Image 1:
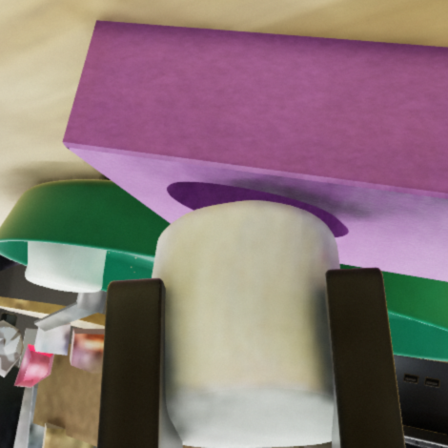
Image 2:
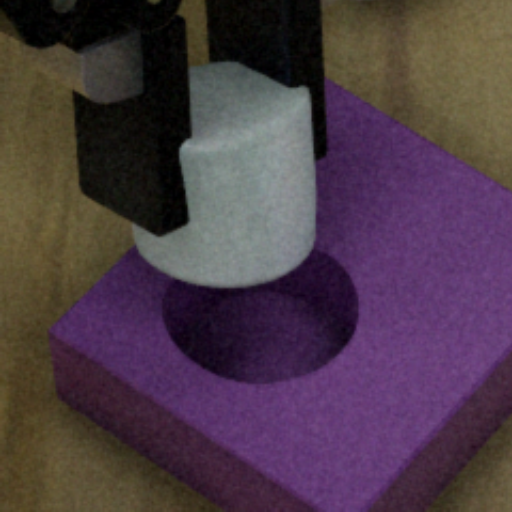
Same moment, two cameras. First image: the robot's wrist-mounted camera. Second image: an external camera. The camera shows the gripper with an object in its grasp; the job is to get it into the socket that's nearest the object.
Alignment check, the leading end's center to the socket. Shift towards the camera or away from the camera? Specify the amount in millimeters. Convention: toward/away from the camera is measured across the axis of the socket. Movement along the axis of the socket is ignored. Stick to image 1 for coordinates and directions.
9.0 mm away
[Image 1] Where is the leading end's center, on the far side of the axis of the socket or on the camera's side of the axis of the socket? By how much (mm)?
9.0 mm to the camera's side
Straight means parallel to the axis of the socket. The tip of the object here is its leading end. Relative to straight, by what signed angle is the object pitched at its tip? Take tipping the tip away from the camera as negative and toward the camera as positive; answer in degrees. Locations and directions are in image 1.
-19°
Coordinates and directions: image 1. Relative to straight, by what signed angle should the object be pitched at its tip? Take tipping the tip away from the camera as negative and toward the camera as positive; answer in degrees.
+19°
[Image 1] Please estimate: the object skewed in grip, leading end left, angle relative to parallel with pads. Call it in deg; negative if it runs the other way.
-1
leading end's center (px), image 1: (248, 239)
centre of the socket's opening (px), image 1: (255, 212)
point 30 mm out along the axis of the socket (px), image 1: (217, 393)
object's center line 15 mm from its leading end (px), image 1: (251, 331)
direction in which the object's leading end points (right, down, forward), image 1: [0.00, -0.84, 0.55]
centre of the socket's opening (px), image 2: (260, 309)
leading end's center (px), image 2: (226, 251)
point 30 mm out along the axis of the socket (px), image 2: (254, 201)
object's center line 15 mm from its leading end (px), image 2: (222, 173)
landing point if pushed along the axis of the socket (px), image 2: (228, 273)
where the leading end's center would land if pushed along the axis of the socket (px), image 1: (257, 200)
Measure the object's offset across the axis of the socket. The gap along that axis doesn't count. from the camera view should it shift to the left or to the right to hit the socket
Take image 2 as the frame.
to the right
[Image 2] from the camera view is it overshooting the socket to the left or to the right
to the left
